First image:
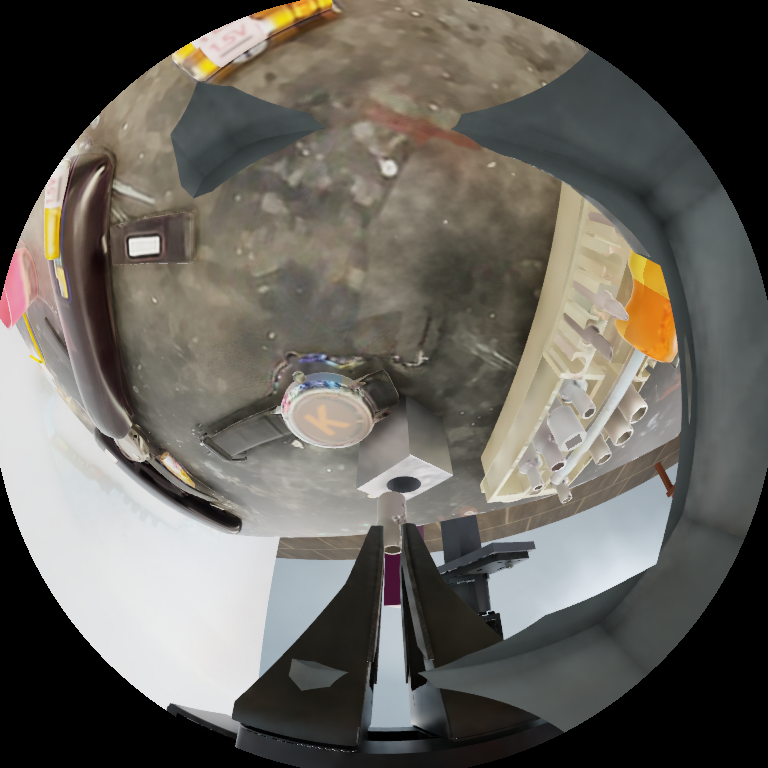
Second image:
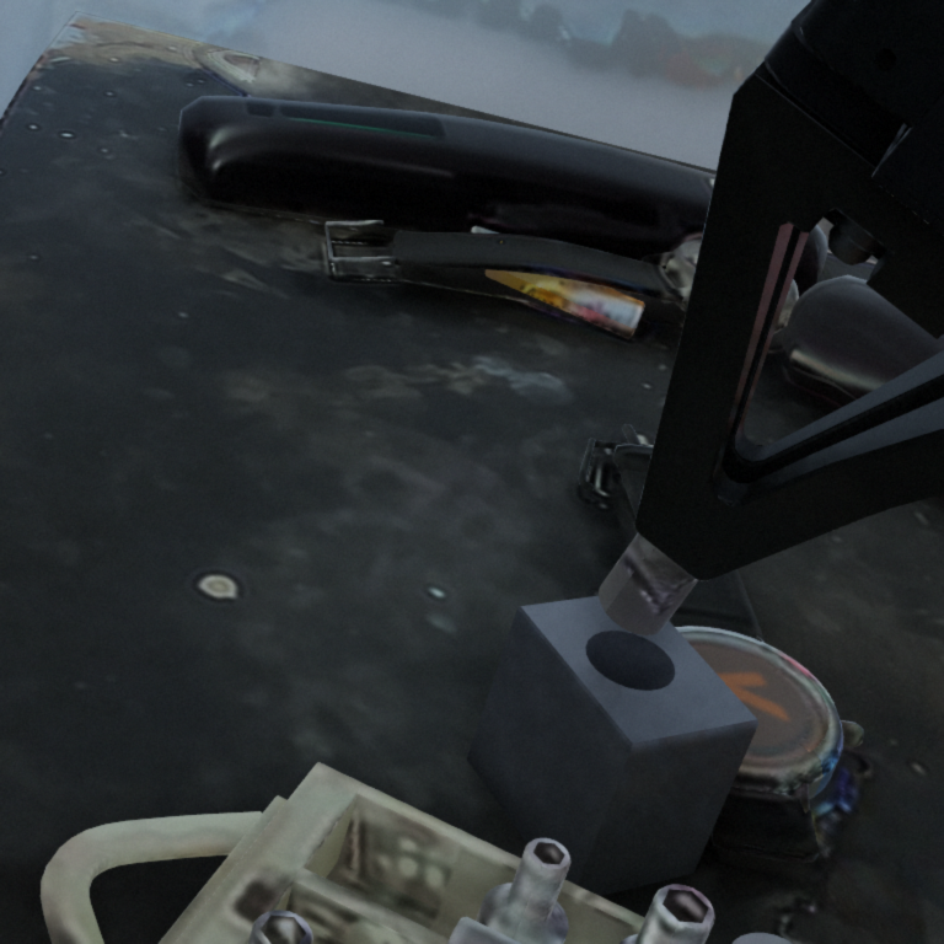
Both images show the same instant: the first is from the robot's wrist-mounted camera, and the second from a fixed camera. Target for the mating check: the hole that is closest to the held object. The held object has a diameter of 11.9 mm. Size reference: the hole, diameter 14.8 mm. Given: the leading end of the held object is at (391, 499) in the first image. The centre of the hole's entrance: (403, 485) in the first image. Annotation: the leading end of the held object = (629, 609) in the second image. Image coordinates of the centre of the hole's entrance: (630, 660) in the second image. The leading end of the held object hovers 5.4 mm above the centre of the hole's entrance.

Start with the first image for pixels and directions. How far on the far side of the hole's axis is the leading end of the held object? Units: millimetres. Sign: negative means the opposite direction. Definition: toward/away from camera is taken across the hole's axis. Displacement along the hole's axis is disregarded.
3.1

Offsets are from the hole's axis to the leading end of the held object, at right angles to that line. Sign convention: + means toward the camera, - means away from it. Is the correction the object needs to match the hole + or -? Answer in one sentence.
The correction is +.

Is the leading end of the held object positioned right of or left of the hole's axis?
Left

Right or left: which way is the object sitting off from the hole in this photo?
left

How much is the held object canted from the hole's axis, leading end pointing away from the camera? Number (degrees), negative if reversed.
13

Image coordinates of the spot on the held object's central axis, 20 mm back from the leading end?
(392, 538)

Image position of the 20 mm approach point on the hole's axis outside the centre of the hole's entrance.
(405, 528)

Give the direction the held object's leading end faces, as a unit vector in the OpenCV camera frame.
[0.01, -0.44, 0.90]

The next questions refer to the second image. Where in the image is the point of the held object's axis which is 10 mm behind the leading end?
(660, 566)

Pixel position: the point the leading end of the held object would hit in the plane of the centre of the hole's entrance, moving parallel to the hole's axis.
(619, 635)

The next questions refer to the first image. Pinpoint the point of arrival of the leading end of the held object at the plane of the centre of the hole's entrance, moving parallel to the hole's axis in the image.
(391, 488)
